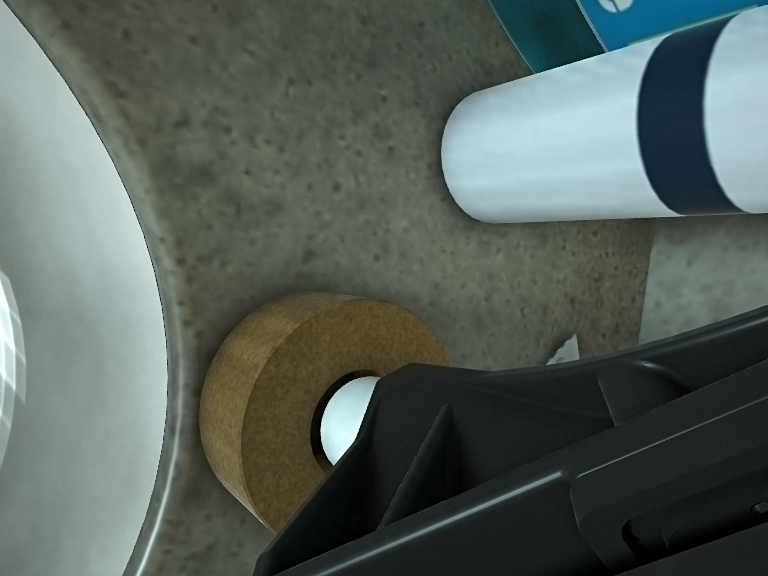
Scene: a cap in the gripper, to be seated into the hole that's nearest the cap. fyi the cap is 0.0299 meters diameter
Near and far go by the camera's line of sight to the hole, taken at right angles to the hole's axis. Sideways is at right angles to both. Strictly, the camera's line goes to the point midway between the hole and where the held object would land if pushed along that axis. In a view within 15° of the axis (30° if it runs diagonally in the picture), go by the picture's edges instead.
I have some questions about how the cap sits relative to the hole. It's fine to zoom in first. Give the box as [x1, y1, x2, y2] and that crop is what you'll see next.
[240, 280, 480, 520]
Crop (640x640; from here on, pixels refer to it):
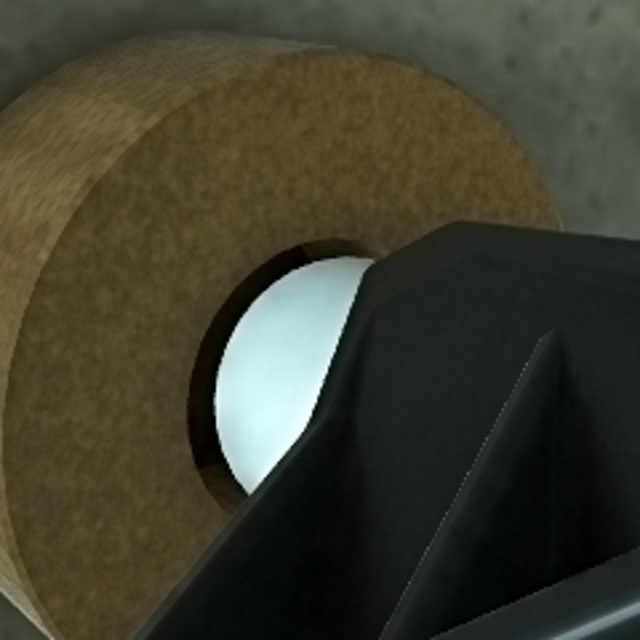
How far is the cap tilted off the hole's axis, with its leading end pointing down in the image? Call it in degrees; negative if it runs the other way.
0.6
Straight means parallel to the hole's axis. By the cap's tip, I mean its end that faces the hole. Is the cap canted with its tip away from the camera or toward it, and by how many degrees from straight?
Tip away from the camera, 4.2°
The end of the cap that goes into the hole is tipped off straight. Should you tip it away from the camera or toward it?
toward
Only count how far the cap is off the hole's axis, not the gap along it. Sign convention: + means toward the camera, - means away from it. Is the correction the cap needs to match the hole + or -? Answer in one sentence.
The correction is -.
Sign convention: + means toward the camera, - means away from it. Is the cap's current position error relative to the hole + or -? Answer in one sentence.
The error is +.
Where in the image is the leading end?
(328, 385)
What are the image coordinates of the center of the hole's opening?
(322, 388)
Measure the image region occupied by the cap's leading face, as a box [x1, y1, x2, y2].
[209, 257, 437, 516]
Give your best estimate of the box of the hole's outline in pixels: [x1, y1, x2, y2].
[187, 239, 444, 540]
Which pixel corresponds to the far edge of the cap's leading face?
(425, 430)
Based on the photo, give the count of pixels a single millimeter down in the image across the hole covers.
9.0
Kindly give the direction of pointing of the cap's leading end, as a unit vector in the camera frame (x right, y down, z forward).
[-0.51, -0.02, 0.86]
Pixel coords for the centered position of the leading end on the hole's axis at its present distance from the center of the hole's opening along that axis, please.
(330, 392)
